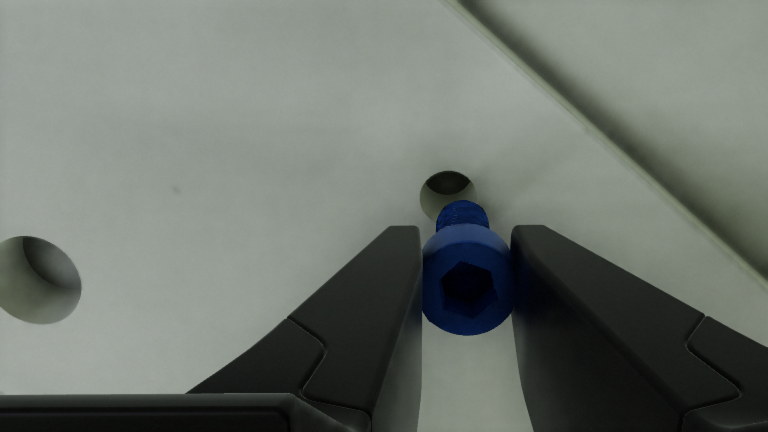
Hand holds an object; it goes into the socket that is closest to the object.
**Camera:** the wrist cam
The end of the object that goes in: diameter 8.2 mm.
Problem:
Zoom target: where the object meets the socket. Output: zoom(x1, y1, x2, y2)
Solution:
zoom(350, 110, 580, 340)
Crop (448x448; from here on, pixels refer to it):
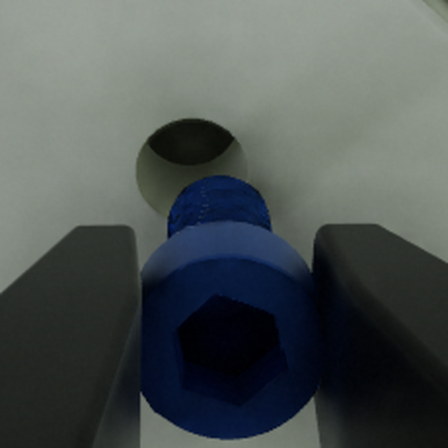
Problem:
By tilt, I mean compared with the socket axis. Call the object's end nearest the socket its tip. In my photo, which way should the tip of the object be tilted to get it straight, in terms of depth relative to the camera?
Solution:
Toward the camera
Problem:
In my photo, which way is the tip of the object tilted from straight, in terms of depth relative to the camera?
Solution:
Away from the camera
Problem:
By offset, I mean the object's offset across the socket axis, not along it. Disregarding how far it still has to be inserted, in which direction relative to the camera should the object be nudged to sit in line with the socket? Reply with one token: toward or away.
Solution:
toward
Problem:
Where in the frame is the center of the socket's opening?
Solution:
(191, 171)
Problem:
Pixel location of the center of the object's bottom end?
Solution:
(218, 221)
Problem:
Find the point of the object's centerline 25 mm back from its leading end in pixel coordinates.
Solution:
(226, 332)
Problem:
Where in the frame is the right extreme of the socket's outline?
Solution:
(246, 168)
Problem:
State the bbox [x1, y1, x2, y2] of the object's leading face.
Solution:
[167, 172, 269, 269]
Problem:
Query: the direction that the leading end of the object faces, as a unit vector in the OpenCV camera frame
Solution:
[0.07, -0.29, 0.96]
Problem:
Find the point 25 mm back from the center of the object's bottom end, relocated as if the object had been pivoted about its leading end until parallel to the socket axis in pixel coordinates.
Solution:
(229, 360)
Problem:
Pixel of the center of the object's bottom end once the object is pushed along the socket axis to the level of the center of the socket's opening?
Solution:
(217, 209)
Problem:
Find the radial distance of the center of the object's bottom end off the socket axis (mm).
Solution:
4 mm
